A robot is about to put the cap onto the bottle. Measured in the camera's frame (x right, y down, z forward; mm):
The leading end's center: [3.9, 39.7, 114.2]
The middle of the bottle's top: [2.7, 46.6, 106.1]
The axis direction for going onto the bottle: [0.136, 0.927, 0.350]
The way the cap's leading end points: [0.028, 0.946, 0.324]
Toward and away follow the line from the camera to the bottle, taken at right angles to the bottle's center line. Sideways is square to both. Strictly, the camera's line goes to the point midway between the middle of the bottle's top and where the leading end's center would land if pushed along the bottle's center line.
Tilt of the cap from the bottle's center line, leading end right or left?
Left

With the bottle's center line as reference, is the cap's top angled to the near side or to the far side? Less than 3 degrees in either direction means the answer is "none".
none

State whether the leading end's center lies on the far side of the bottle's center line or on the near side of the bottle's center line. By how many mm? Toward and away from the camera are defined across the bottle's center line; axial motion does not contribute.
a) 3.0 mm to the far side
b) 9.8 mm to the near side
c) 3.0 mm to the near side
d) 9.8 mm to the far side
d

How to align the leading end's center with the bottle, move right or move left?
Left
